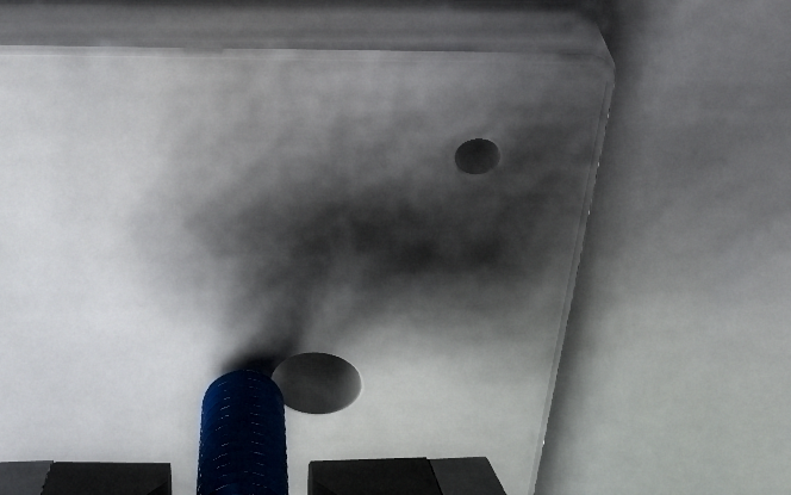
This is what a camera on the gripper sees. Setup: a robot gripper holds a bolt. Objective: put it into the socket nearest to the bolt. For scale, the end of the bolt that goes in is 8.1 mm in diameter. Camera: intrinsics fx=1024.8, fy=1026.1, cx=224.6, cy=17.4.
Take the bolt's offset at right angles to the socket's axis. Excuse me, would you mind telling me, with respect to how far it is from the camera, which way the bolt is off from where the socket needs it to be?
Too far from the camera
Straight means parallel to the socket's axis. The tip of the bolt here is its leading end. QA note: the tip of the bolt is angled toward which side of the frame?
Left
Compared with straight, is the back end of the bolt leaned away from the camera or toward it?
Toward the camera
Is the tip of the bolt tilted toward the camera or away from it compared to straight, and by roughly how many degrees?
Away from the camera, 15°
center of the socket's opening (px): (316, 384)
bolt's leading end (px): (243, 401)
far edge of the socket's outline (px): (314, 414)
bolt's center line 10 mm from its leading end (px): (242, 472)
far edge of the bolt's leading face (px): (242, 436)
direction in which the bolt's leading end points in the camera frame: [0.02, -0.28, 0.96]
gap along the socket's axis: 2.0 mm
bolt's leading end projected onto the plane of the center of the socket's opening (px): (244, 385)
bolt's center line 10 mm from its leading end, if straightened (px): (236, 492)
